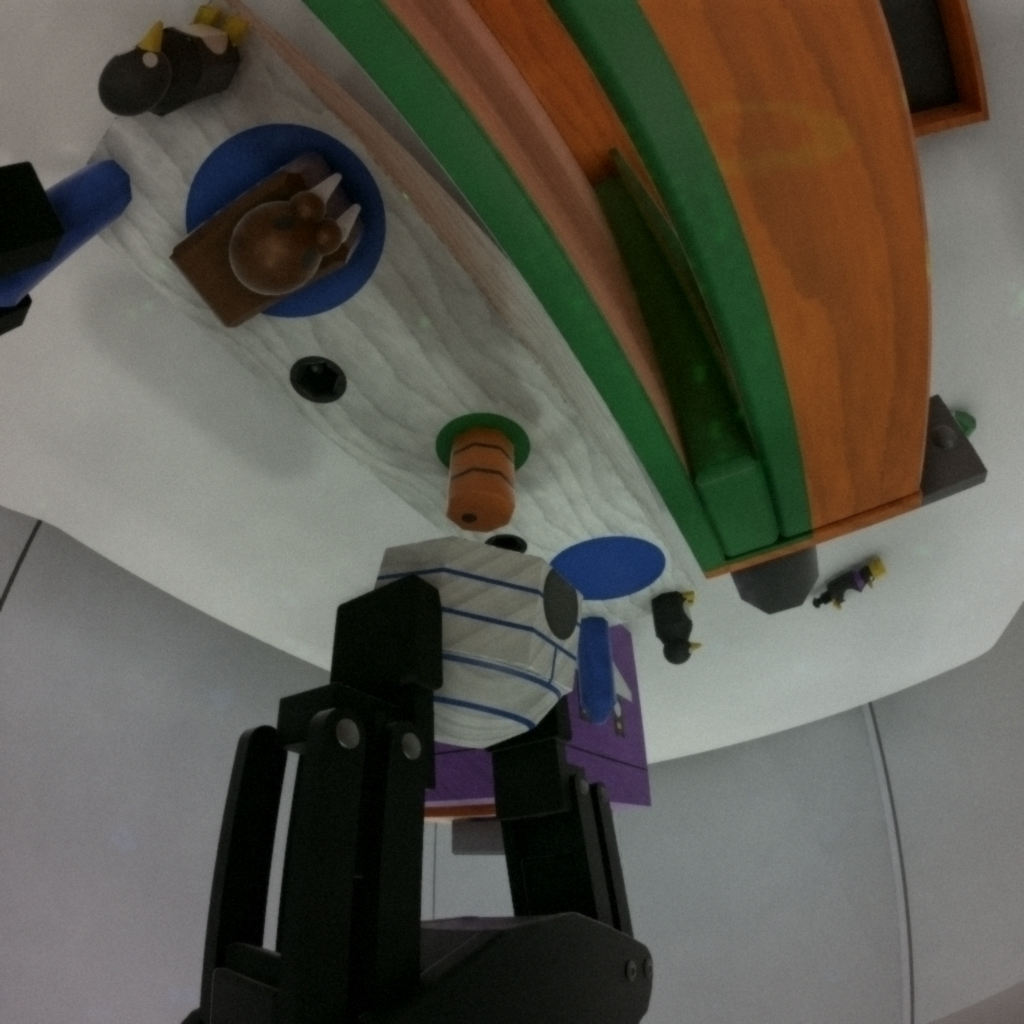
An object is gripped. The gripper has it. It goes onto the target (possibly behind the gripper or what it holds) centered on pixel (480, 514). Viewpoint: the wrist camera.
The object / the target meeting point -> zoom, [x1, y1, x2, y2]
[220, 420, 650, 850]
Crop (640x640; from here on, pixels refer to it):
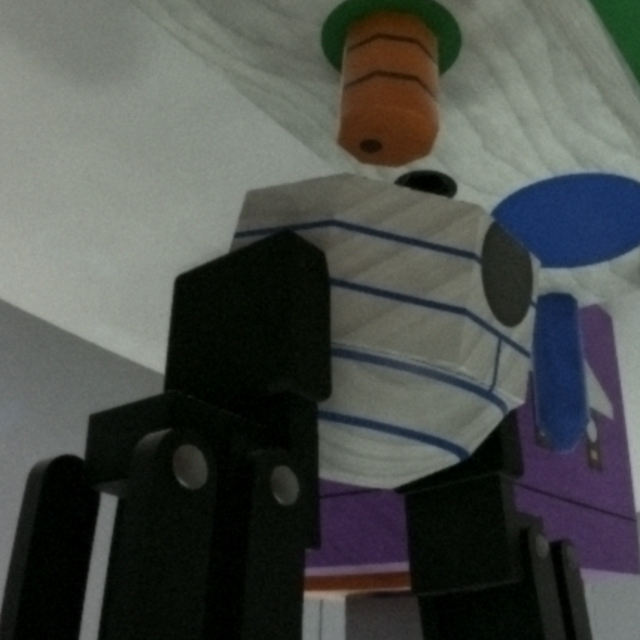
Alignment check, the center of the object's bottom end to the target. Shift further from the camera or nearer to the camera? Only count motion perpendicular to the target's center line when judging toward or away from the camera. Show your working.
Leading end at (386, 248), target at (387, 140)
Gap along the axis ≈ 21.1 mm
Pushed straight on, it lands at (388, 125)
Its miss has a component of 14.6 px nearer to the camera
Scale that way ≈ 4.15 px/mm
Offset = 14.6 / 4.15 = 3.5 mm
Final answer: Further
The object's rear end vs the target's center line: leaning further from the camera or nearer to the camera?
Further
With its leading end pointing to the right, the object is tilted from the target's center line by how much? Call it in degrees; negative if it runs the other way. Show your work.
Leading end at (386, 248)
30 mm back along its center line: (342, 471)
If it were straight, that would be at (383, 470)
The difference has a component of 41.7 px to the left
At about 8.51 px/mm, that's 41.7 / 8.51 = 4.9 mm
Its rear end leans asin(4.9 / 30) = 9° that way, so its leading end points to the right
Final answer: 9
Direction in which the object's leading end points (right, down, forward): [0.15, -0.84, 0.52]
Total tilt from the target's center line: 12°
